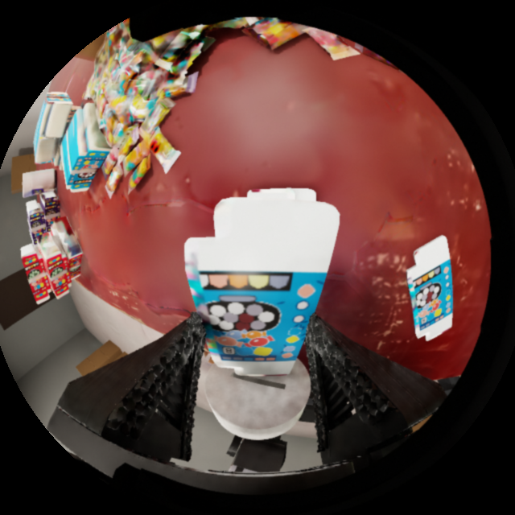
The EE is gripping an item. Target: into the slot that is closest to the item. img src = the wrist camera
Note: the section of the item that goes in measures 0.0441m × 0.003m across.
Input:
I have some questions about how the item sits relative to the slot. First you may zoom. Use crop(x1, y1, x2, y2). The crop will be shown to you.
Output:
crop(130, 170, 410, 450)
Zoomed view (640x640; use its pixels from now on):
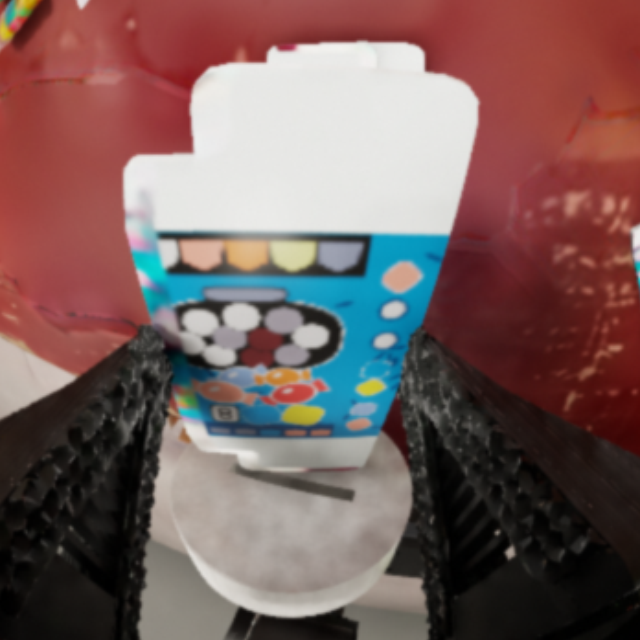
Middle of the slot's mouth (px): [290, 482]
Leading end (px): [302, 467]
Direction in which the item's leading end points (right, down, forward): [-0.03, 0.85, 0.53]
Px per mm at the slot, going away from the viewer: 2.2
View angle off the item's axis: 22 degrees
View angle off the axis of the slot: 32 degrees
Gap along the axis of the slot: 2.6 mm

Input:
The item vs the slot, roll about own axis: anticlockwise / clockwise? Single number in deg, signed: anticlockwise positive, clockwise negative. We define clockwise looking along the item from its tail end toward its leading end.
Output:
18

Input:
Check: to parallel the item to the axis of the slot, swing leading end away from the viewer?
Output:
No

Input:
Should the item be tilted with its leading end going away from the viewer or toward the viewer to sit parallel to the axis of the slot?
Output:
Toward

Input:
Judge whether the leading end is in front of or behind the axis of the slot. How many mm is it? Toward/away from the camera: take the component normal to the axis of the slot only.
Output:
Behind, 5.0 mm

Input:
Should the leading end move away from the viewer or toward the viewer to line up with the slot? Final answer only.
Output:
Toward

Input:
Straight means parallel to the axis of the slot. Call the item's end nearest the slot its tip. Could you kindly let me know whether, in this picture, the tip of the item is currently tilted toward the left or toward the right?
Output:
The tip is tilted toward the left.

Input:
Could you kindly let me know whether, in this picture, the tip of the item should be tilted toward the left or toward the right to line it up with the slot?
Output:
The tip should be tilted toward the right.
